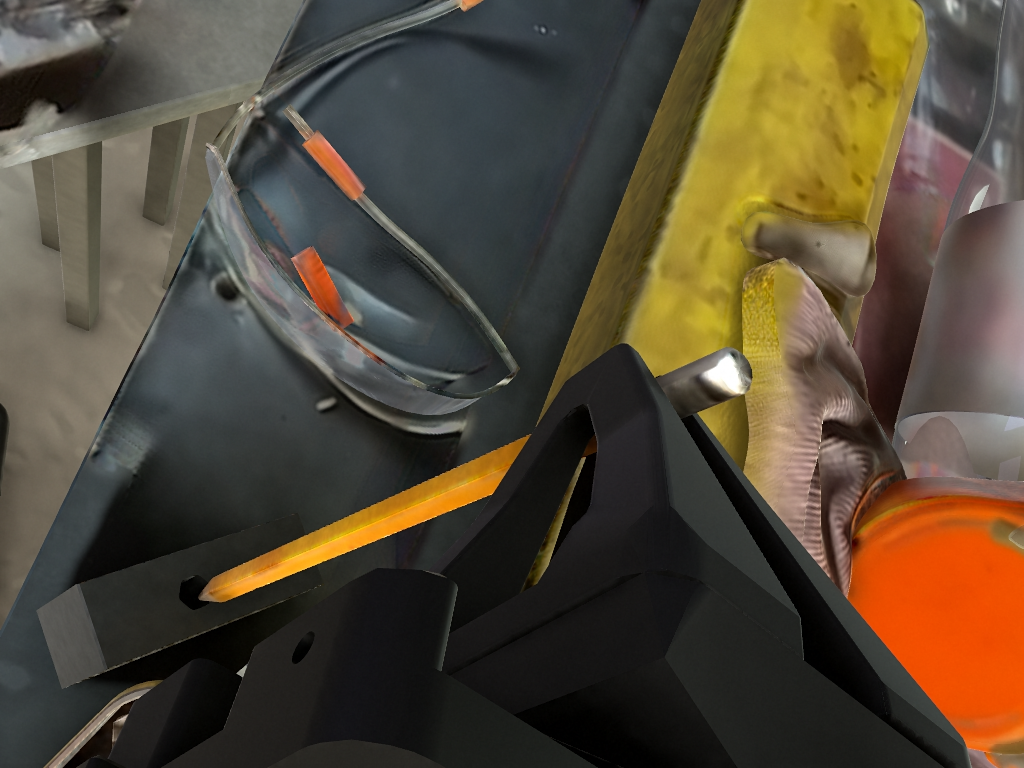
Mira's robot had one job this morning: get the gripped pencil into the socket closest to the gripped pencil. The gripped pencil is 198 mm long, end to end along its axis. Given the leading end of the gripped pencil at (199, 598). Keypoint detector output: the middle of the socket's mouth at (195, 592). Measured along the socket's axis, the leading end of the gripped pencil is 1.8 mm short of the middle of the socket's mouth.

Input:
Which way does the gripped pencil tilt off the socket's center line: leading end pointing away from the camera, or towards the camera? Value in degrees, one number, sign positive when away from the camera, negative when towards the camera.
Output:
0.7
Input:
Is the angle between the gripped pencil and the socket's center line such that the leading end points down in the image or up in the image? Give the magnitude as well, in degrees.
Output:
up, 1.3°
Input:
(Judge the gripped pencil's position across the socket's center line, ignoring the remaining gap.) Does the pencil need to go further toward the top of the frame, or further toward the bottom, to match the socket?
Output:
Further toward the top
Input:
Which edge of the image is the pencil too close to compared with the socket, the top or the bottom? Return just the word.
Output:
bottom
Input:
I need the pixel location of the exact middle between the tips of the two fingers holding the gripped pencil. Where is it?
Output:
(619, 380)
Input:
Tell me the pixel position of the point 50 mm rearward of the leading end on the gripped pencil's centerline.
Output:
(277, 564)
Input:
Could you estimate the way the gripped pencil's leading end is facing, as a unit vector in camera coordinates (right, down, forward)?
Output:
[-0.62, 0.32, 0.71]
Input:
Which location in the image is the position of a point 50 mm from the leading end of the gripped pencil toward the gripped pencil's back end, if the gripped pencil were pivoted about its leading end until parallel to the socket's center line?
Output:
(277, 559)
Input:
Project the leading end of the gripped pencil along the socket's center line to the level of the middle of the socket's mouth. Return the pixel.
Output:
(196, 599)
